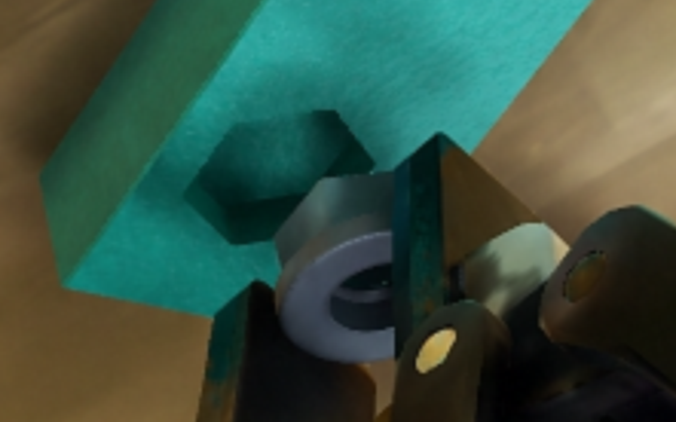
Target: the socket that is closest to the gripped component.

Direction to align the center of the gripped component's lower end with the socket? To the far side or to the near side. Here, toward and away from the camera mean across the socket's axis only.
Near side
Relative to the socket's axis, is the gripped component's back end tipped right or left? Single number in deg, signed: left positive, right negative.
+4
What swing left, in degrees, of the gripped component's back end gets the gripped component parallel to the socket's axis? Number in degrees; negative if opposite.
-4
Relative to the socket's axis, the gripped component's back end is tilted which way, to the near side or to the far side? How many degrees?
0 degrees
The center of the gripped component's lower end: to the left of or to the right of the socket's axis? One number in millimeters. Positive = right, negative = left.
+7.0
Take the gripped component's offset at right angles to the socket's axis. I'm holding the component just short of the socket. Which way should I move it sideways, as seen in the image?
Left.
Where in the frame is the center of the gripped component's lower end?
[357, 224]
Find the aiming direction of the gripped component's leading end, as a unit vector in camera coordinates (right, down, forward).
[-0.22, -0.58, 0.79]
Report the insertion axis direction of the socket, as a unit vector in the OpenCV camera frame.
[-0.30, -0.55, 0.78]
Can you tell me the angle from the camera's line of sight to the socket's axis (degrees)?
48 degrees
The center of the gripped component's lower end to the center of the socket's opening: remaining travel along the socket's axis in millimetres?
7.8 mm
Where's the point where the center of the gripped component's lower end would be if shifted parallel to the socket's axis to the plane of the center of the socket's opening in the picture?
[339, 179]
